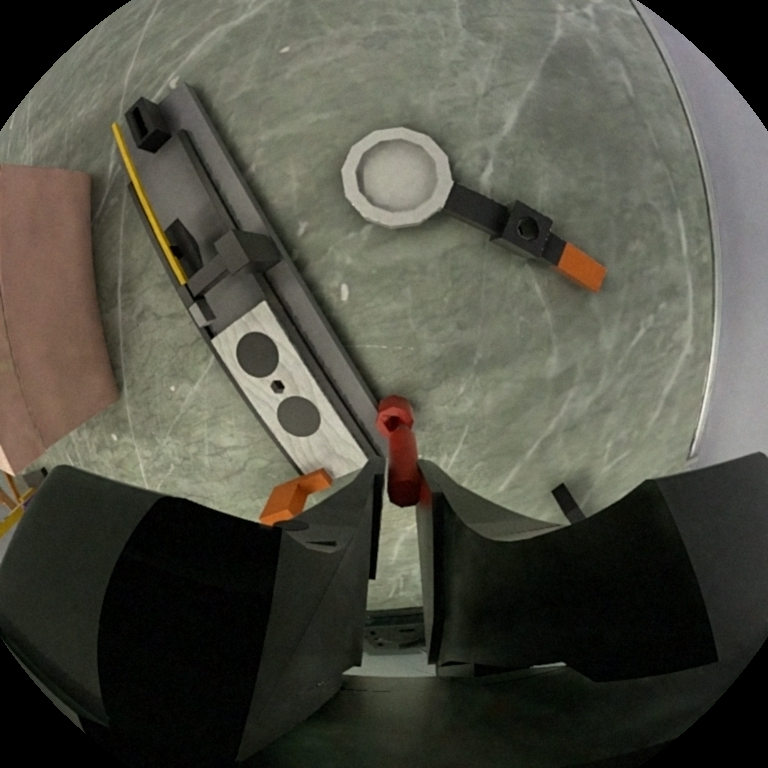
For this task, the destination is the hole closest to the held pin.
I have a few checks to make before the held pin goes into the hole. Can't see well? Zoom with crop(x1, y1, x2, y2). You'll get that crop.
crop(340, 380, 440, 480)
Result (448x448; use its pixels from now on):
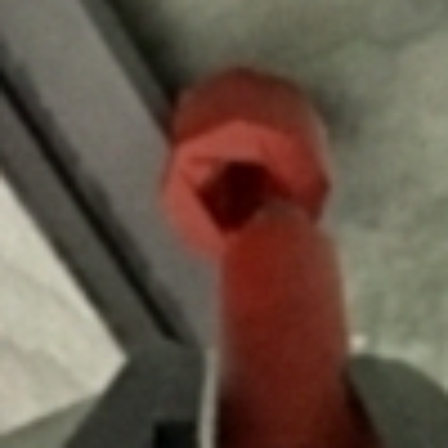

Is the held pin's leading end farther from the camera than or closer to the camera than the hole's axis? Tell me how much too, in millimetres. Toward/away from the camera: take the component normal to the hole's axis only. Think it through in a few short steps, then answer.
Leading end at (279, 214), hole at (245, 195)
Gap along the axis ≈ 1.2 mm
Pushed straight in, it lands at (279, 209)
Its miss has a component of 13.6 px farther from the camera
Scale that way ≈ 7.84 px/mm
Offset = 13.6 / 7.84 = 1.7 mm
Answer: 1.7 mm farther

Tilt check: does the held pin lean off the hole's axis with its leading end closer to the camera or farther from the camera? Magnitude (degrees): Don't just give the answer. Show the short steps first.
If it were straight, the held pin would be seen about 29° from end-on
It's seen about 25° from end-on
Its rear end leans 29 - 25 = 4° closer to the camera, so its leading end points farther from the camera
Answer: 4° farther

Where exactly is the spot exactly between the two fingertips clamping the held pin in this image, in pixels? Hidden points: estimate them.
(290, 330)

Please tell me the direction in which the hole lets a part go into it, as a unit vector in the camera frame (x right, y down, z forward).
[0.04, -0.36, 0.93]

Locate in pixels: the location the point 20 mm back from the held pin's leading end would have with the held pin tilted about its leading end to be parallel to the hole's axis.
(282, 311)

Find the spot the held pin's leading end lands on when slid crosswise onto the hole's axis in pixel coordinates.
(245, 200)
